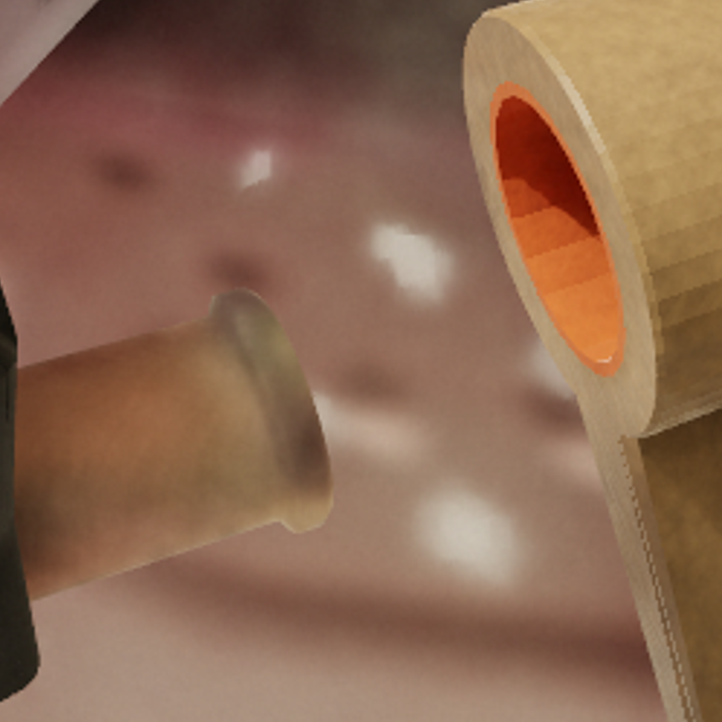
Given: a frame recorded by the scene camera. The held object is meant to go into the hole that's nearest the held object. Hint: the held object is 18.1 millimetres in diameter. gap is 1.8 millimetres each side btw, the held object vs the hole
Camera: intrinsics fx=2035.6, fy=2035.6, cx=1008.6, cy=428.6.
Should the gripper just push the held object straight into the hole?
Not yet. Tilt the held object's back end 3° down in the image and 3° away from the camera, pivoting on its leading end. Move the held object 6 mm up in the image. Then push it straight in.

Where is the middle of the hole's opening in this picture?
(555, 231)

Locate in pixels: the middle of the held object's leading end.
(289, 404)

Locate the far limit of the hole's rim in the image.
(520, 246)

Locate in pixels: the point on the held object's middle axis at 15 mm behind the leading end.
(75, 468)

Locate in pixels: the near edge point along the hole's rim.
(594, 215)

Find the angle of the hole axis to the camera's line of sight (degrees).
74°

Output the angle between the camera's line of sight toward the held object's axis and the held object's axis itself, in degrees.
79°

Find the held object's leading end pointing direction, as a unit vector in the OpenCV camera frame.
[0.82, -0.30, 0.49]

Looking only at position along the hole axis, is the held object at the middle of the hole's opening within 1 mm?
No

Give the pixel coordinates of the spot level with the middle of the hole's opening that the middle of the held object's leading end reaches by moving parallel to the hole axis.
(582, 301)
